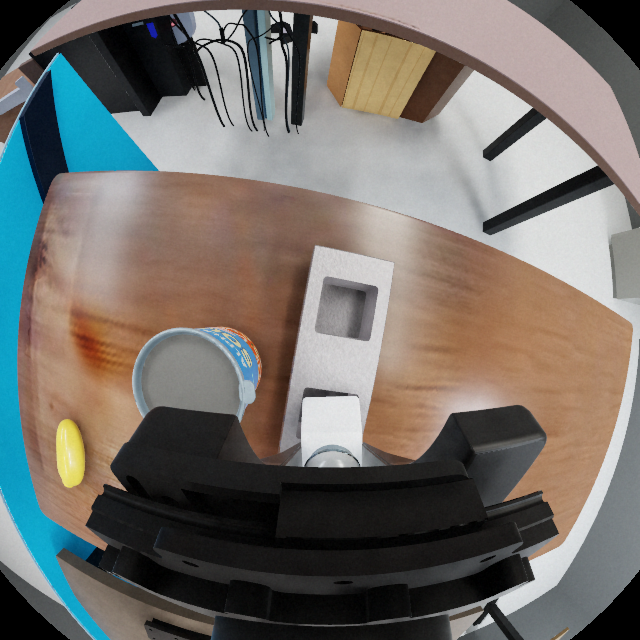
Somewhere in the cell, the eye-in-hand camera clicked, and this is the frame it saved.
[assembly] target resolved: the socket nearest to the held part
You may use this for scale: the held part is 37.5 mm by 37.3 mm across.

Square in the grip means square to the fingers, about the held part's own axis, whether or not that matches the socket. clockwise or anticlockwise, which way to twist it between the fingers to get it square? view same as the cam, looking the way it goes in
clockwise
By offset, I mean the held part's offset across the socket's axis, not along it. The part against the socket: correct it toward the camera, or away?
toward the camera
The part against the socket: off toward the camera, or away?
away
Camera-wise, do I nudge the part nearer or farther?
nearer
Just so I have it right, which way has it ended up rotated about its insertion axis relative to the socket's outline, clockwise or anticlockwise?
Anticlockwise
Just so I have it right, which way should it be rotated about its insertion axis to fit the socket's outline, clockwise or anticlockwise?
Clockwise
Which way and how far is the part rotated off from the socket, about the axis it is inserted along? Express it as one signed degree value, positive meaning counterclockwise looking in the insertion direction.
+12°
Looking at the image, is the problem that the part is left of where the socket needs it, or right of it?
It's right of it.
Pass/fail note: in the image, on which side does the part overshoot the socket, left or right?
Right
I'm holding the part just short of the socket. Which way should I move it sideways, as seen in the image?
Left.
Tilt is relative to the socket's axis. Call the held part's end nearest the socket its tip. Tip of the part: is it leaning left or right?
Right.
